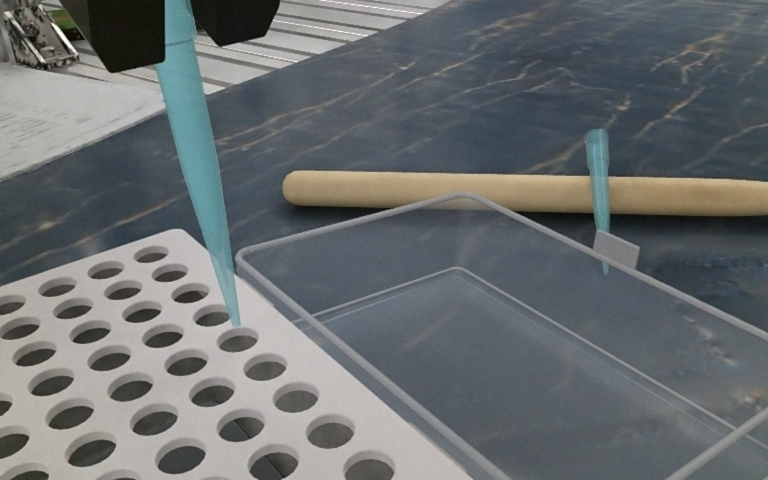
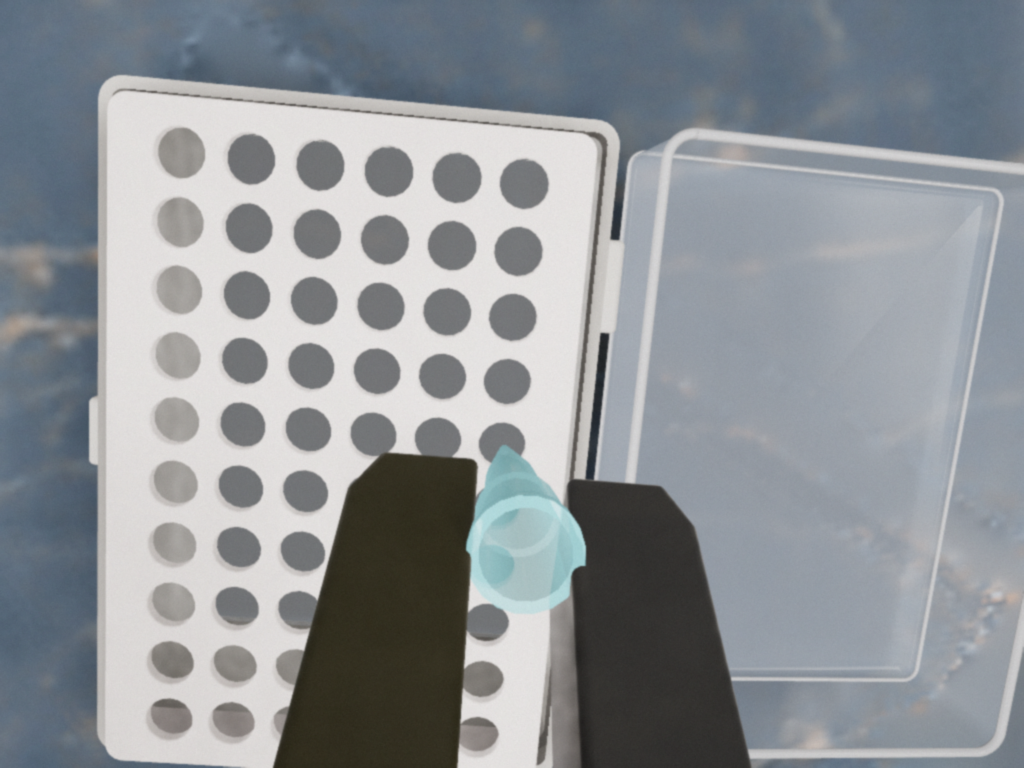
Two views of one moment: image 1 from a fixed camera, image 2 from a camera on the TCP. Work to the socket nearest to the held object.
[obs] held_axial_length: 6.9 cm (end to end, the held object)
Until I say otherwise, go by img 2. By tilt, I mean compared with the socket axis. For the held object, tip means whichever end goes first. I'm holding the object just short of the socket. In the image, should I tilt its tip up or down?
Up
